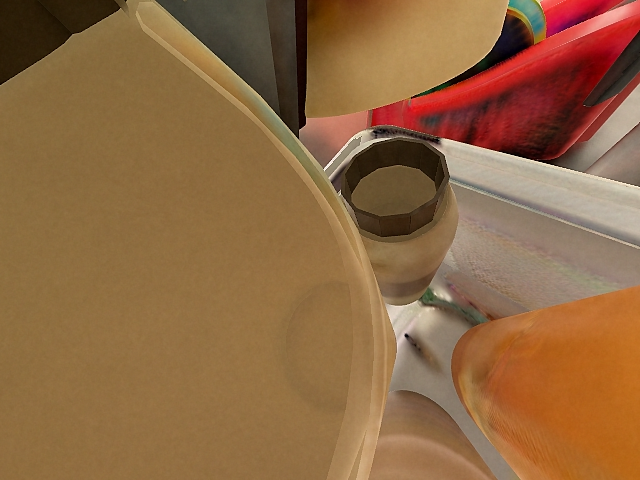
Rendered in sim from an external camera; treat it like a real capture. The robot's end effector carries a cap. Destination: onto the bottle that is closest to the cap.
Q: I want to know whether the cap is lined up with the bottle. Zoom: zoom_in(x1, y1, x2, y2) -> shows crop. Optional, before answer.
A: zoom_in(180, 0, 570, 390)
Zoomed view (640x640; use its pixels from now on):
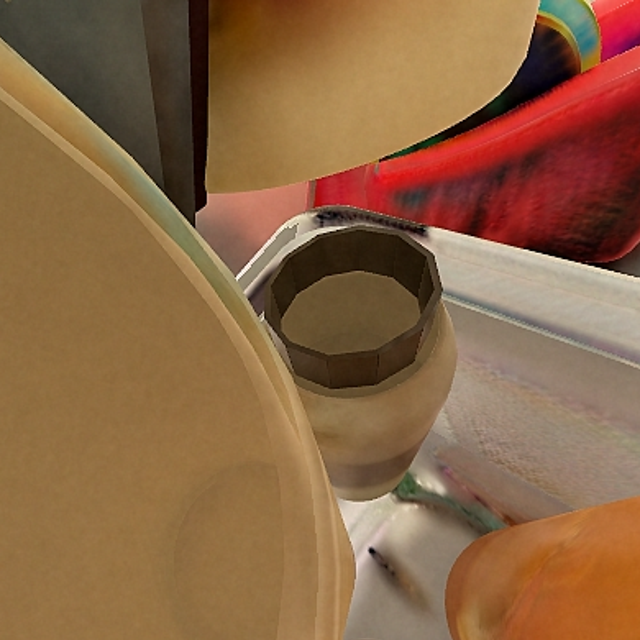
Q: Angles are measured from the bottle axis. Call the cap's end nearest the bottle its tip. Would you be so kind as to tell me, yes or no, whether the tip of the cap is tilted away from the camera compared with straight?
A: No
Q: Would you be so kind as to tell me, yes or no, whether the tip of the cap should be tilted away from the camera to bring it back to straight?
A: Yes
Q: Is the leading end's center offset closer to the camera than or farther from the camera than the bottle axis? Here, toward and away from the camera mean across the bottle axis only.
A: closer
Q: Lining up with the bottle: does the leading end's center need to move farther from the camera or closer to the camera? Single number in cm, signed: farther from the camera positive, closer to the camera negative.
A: 0.15
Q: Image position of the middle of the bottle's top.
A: (345, 287)
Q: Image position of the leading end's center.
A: (314, 116)
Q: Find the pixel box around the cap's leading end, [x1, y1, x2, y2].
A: [164, 46, 522, 200]
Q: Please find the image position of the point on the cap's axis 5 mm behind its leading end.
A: (310, 65)
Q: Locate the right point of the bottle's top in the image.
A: (441, 271)
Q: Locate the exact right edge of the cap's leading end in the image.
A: (512, 54)
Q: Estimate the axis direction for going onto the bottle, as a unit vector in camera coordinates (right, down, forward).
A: [0.32, 0.42, 0.85]
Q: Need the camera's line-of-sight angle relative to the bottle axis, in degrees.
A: 41
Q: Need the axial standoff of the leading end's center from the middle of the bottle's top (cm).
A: 3.50
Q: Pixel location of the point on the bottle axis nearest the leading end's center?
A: (336, 102)
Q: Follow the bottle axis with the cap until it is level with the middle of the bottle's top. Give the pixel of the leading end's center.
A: (332, 294)
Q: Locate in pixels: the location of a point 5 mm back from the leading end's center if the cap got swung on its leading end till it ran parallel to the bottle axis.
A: (310, 69)
